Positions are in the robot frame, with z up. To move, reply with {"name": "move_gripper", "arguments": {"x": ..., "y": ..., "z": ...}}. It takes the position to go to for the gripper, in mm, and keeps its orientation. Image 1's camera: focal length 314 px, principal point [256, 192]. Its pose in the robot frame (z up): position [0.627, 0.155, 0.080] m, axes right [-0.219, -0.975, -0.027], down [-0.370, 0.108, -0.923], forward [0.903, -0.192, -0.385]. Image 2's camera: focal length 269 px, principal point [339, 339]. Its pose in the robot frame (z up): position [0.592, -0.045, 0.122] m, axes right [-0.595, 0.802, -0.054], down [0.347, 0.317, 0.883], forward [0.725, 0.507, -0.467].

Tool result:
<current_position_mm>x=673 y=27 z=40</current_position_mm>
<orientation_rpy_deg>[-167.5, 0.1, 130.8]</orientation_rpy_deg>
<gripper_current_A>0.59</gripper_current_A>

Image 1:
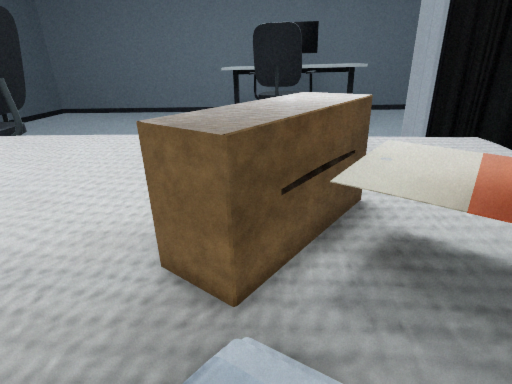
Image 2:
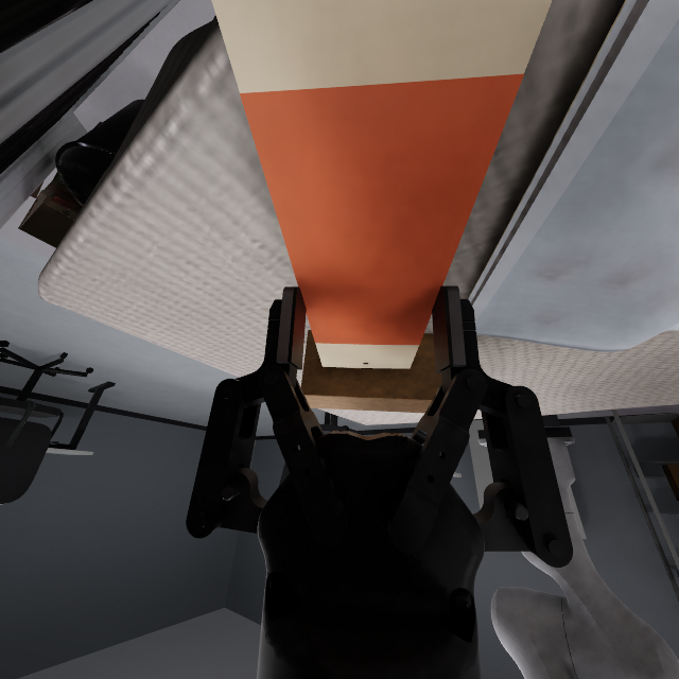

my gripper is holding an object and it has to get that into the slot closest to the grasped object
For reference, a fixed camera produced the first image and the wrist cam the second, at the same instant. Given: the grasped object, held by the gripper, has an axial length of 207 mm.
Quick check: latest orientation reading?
[-167.5, 0.1, 130.8]
